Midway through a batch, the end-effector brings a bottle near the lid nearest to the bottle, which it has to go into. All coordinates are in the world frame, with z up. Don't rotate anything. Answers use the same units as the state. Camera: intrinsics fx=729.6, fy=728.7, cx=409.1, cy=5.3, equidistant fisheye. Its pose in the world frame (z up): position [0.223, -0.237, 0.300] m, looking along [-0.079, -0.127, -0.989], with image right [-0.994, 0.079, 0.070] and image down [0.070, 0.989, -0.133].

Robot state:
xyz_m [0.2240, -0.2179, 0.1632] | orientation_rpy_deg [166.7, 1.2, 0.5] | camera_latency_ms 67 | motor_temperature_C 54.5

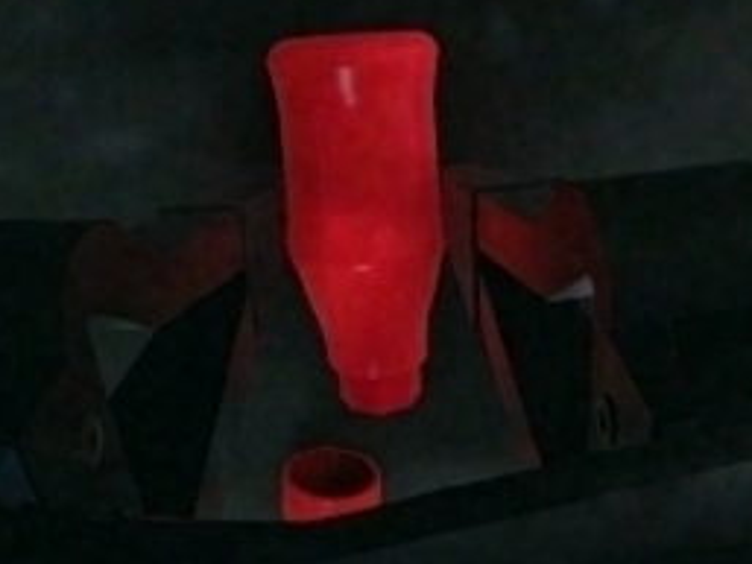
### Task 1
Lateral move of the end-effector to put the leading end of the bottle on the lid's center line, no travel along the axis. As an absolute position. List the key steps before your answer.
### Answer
Now at [0.2240, -0.2179, 0.1632]
Move by [0.0089, -0.0013, 0.0003]
x: 0.2240 + 0.0089 = 0.2329
y: -0.2179 - 0.0013 = -0.2192
z: 0.1632 + 0.0003 = 0.1635
So: [0.2329, -0.2192, 0.1635]
